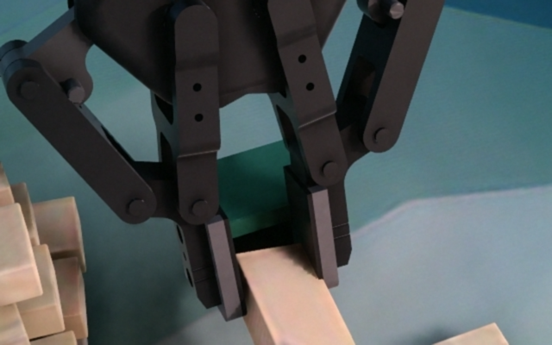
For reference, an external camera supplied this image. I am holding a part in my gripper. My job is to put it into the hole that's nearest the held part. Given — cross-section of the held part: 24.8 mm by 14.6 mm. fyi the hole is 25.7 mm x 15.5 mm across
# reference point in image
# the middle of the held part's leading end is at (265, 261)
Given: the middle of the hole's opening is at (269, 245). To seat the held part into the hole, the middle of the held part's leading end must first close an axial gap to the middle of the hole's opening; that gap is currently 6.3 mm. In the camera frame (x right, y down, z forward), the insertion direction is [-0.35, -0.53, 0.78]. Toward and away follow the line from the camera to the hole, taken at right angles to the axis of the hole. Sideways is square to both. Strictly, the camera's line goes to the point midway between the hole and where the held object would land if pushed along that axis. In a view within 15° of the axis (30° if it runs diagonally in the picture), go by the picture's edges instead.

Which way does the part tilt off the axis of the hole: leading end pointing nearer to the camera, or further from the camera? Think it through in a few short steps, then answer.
If it were straight, the part would be seen about 43° from end-on
It's seen about 56° from end-on
Its rear end leans 56 - 43 = 13° further from the camera, so its leading end points nearer to the camera
Answer: nearer

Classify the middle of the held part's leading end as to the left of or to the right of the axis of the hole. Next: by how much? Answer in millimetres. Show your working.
Leading end at (265, 261), hole at (269, 245)
Gap along the axis ≈ 6.3 mm
Pushed straight in, it lands at (259, 250)
Its miss has a component of 10.9 px to the left
Scale that way ≈ 3.05 px/mm
Offset = 10.9 / 3.05 = 3.6 mm
Answer: 3.6 mm left

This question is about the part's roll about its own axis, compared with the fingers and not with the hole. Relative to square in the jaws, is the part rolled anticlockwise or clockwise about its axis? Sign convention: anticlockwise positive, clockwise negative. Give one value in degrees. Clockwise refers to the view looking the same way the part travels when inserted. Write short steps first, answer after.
Across its leading end, its midline runs from (230, 267) to (300, 255)
Square in the fingers, that would run from (229, 272) to (301, 250)
So it's rolled about 12° clockwise
Answer: -12

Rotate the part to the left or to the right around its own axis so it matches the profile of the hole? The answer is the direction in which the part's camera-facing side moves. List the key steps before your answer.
Across its leading end, its midline runs from (230, 267) to (300, 255)
Matched to the hole, that would run from (229, 272) to (301, 250)
So it's rolled about 13° to the right
Answer: left
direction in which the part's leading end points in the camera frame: [-0.36, -0.71, 0.61]
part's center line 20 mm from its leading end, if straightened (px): (287, 299)
